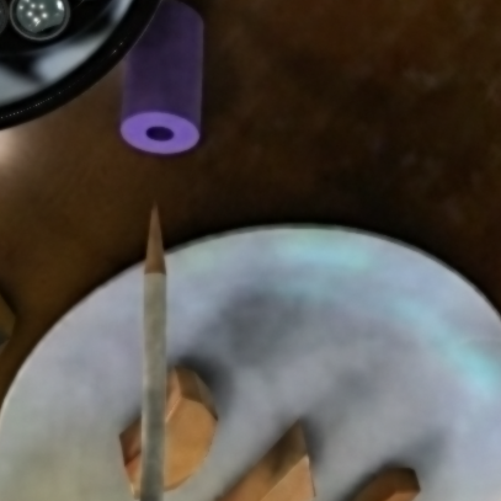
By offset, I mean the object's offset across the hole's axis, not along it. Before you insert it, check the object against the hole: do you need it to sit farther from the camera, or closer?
Closer
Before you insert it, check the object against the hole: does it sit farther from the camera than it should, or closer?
Farther
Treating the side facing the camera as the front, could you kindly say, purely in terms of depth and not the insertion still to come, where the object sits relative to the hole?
Behind it
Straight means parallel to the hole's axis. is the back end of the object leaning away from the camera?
yes
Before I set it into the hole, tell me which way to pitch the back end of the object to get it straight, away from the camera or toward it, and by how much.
Toward the camera by 3°
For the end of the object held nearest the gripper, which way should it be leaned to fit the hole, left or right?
left
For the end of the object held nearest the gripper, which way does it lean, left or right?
right
